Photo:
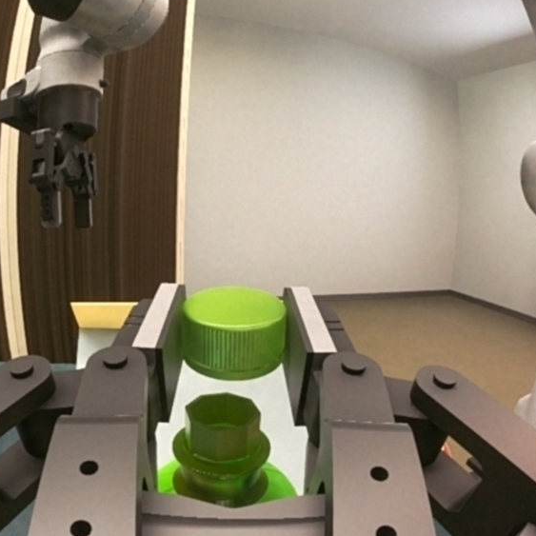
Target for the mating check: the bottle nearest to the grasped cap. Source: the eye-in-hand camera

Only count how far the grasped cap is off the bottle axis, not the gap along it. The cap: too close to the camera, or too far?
Too close
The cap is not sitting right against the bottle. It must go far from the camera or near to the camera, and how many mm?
Far from the camera, by 1.6 mm.
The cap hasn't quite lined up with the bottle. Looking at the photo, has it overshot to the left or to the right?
It has overshot to the right.
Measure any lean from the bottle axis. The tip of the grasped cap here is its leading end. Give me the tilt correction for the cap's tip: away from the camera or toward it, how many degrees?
Toward the camera, 8°
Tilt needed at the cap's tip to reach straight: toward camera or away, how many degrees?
Toward, 8°
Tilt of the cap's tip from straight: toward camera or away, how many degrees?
Away, 8°
